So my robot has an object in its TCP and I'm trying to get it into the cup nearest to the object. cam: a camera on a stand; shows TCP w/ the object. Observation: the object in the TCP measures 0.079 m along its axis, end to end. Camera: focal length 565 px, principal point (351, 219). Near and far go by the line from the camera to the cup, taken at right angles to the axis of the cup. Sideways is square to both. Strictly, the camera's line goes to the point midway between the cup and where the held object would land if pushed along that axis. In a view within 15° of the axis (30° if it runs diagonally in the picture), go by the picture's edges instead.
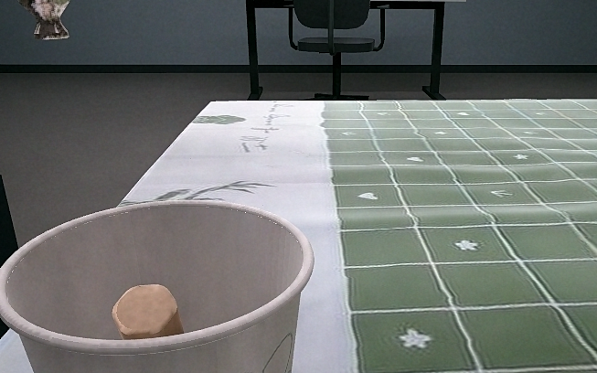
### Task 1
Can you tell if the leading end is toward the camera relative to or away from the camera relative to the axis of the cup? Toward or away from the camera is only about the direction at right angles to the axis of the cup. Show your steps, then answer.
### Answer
Leading end at (52, 38), cup at (166, 252)
Gap along the axis ≈ 48.2 mm
Pushed straight in, it lands at (84, 216)
Its miss has a component of 47.3 px away from the camera
Scale that way ≈ 1.42 px/mm
Offset = 47.3 / 1.42 = 33.3 mm
Answer: away

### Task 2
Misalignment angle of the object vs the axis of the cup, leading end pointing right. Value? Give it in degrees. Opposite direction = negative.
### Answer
2

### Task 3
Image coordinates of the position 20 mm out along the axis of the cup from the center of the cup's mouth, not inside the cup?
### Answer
(157, 174)

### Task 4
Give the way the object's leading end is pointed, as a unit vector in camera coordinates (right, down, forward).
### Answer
[0.02, 0.92, 0.39]

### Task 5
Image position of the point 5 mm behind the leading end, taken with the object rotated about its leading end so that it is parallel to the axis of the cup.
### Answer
(48, 17)

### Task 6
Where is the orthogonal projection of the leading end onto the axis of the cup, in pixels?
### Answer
(141, 48)
